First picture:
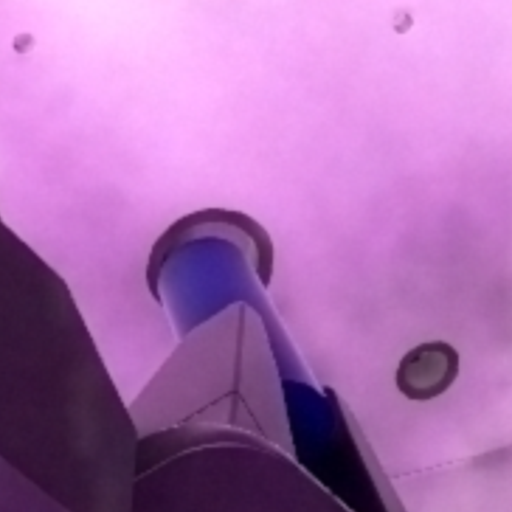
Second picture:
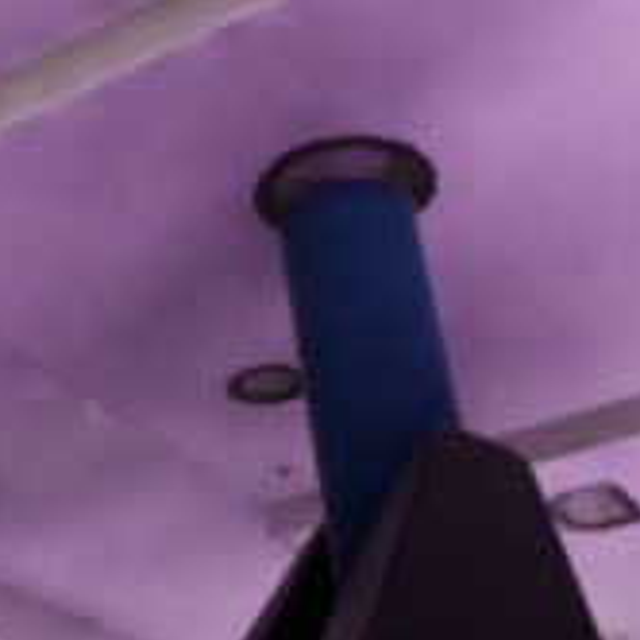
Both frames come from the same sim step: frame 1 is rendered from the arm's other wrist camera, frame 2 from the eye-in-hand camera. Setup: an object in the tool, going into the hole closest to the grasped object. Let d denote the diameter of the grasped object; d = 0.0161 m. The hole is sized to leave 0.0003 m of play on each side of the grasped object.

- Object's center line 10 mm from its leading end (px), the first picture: (217, 306)
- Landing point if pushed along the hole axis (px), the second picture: (340, 183)
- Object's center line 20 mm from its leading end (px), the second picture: (374, 367)
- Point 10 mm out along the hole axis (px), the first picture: (222, 295)
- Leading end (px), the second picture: (344, 217)
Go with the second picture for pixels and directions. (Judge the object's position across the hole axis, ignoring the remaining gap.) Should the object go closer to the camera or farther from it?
Farther
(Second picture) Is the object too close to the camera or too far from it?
Too close
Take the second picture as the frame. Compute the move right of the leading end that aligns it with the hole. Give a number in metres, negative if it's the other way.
0.0003
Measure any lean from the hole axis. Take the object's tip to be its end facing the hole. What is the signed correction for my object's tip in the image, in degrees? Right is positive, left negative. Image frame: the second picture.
3.1°
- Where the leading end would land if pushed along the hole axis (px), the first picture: (200, 267)
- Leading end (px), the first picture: (205, 280)
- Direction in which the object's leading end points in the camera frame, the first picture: [-0.27, -0.29, 0.92]
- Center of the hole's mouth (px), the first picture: (210, 267)
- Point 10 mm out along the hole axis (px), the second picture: (353, 263)
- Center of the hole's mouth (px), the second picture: (344, 192)
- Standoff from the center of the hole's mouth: 0.0048 m
